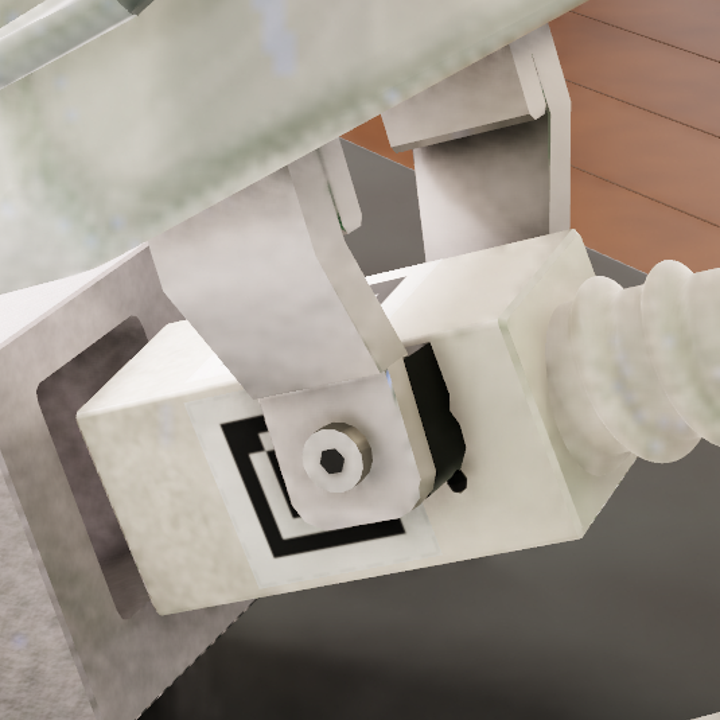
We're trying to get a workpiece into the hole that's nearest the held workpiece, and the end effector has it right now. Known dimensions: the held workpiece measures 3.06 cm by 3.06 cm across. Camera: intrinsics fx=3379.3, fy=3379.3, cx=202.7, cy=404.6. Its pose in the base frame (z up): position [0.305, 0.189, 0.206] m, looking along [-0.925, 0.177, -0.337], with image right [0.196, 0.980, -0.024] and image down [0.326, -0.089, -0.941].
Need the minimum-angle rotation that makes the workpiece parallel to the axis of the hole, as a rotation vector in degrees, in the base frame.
[0, -2, 3]

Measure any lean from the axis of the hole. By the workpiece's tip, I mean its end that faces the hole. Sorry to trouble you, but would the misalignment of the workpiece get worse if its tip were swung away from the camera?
Yes

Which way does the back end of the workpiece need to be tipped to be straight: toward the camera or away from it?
The back end needs to be tipped away from the camera.

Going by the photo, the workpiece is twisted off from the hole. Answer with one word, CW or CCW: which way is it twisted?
CCW

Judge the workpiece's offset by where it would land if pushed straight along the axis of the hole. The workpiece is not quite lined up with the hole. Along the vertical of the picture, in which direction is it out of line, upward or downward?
Downward

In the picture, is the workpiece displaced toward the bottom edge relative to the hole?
Yes

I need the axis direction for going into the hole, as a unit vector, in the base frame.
[-0.52, -0.78, -0.34]

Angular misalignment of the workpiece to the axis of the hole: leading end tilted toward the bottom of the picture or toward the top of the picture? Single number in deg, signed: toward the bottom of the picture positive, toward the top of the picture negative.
-2

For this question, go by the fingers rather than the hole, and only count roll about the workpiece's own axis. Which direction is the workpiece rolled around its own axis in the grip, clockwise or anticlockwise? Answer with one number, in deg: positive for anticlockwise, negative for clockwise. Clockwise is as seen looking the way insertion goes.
8

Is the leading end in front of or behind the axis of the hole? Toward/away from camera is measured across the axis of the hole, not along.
Behind

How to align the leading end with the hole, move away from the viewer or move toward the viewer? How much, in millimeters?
Toward, 2 mm
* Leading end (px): (160, 468)
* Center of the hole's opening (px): (129, 464)
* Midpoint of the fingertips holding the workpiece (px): (459, 450)
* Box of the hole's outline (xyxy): [32, 310, 220, 625]
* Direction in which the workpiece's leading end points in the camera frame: [-0.84, 0.19, 0.51]
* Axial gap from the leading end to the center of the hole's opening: 3 mm
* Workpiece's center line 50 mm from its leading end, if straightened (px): (497, 383)
